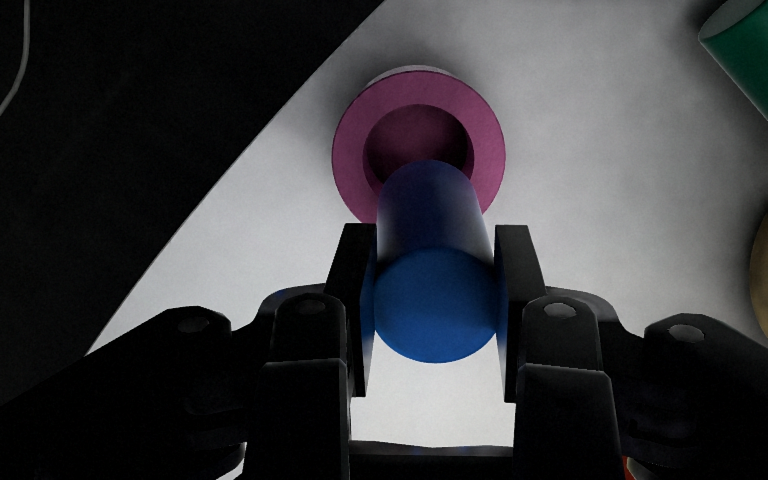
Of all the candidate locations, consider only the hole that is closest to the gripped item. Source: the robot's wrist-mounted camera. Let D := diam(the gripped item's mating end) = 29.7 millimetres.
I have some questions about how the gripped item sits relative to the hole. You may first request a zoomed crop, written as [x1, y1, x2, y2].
[260, 0, 610, 350]
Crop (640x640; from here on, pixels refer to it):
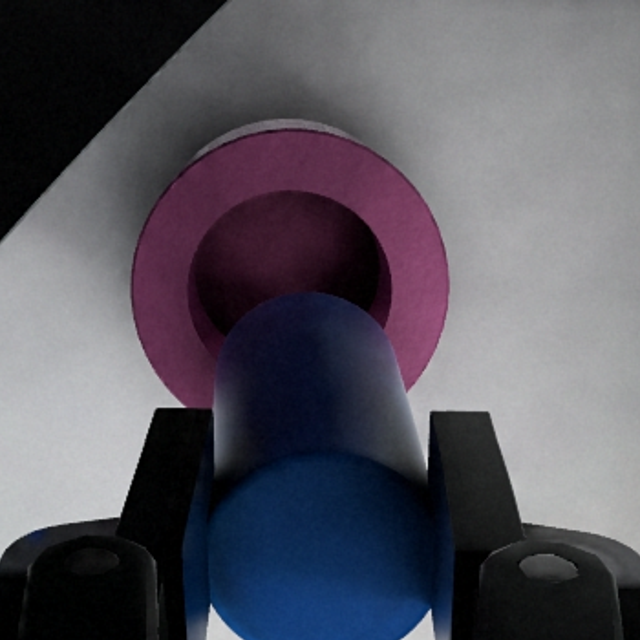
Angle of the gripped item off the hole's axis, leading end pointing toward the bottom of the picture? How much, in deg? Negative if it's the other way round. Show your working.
Leading end at (306, 376)
50 mm back along its center line: (315, 521)
If it were straight, that would be at (319, 469)
The difference has a component of 53.4 px toward the bottom of the picture
At about 7.58 px/mm, that's 53.4 / 7.58 = 7.0 mm
Its rear end leans asin(7.0 / 50) = 8° that way, so its leading end points toward the top of the picture
Answer: -8
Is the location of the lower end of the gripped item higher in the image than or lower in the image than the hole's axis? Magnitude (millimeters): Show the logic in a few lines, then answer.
Leading end at (306, 376), hole at (289, 292)
Gap along the axis ≈ 7.3 mm
Pushed straight in, it lands at (304, 366)
Its miss has a component of 73.6 px toward the bottom of the picture
Scale that way ≈ 5.93 px/mm
Offset = 73.6 / 5.93 = 12.4 mm
Answer: Lower, 12.4 mm
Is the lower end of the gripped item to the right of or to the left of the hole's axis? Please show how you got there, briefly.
Leading end at (306, 376), hole at (289, 292)
Gap along the axis ≈ 7.3 mm
Pushed straight in, it lands at (304, 366)
Its miss has a component of 16.5 px to the right
Scale that way ≈ 6.03 px/mm
Offset = 16.5 / 6.03 = 2.7 mm
Answer: Right
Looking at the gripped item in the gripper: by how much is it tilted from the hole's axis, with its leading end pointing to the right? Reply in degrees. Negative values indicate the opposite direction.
0
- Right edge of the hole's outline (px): (392, 293)
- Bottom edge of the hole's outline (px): (288, 391)
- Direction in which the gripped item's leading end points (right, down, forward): [0.03, -0.41, 0.91]
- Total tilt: 8°
